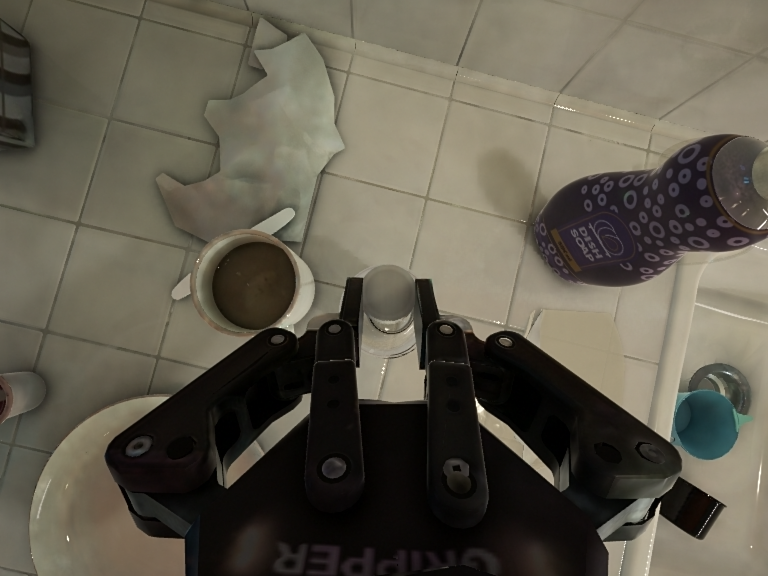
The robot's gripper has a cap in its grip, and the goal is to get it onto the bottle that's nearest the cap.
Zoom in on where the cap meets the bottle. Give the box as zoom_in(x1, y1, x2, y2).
zoom_in(310, 210, 450, 350)
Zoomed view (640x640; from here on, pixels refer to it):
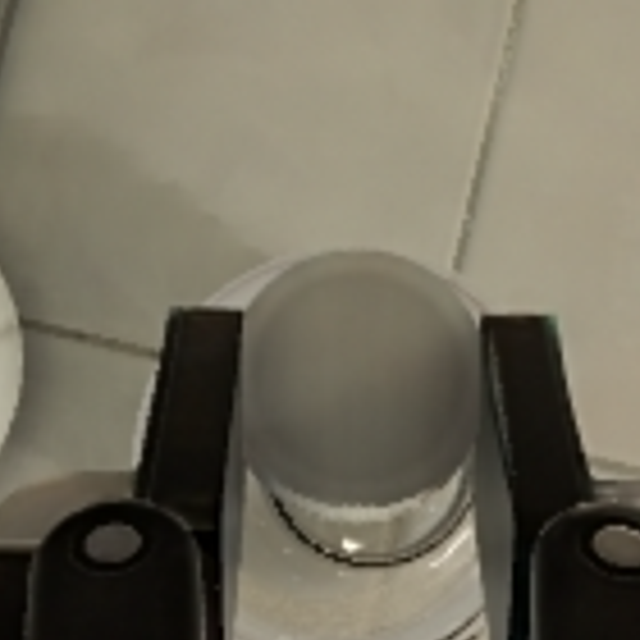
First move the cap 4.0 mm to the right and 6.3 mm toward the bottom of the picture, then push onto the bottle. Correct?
No. Tilt the cap's tail end 6° toward the bottom of the picture, pivoting on its leading end. Then make that move, and push it straight on.
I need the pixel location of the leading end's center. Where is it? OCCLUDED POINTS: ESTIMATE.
(353, 395)
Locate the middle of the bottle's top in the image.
(374, 458)
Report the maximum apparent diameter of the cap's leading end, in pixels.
256 px
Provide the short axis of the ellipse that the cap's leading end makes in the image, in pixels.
251 px
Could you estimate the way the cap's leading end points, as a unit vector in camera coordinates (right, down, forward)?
[-0.03, 0.17, 0.99]
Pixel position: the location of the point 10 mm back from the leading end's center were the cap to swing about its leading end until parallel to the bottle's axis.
(359, 391)
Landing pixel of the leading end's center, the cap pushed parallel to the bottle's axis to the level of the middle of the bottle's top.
(340, 404)
